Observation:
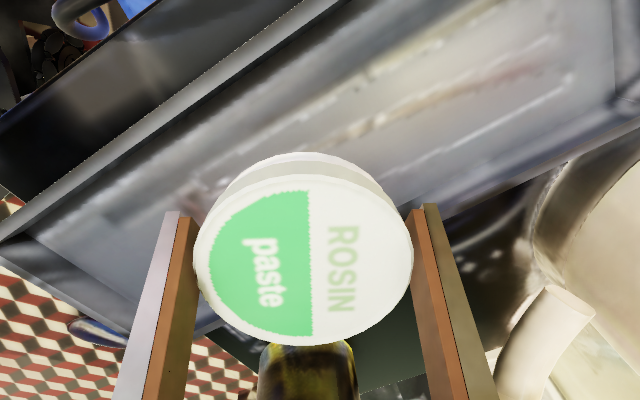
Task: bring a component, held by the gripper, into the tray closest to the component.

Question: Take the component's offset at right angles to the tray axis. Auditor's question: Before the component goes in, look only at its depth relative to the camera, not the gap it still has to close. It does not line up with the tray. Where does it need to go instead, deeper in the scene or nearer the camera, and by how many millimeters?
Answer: Nearer the camera, 7.2 mm

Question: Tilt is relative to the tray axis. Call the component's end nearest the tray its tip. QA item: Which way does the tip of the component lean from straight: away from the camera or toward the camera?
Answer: The tip leans 5° away from the camera.

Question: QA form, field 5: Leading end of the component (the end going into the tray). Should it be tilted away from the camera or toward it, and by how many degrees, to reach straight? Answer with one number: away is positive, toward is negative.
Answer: -5°
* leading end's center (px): (305, 237)
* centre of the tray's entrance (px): (302, 182)
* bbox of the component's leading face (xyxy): [214, 152, 393, 301]
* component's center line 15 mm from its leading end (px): (305, 267)
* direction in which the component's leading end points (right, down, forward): [-0.04, -0.48, 0.88]
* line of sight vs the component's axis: 35°
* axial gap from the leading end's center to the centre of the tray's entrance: 23.1 mm
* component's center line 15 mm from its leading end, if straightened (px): (306, 271)
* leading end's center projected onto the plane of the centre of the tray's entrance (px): (303, 198)
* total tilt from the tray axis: 5°
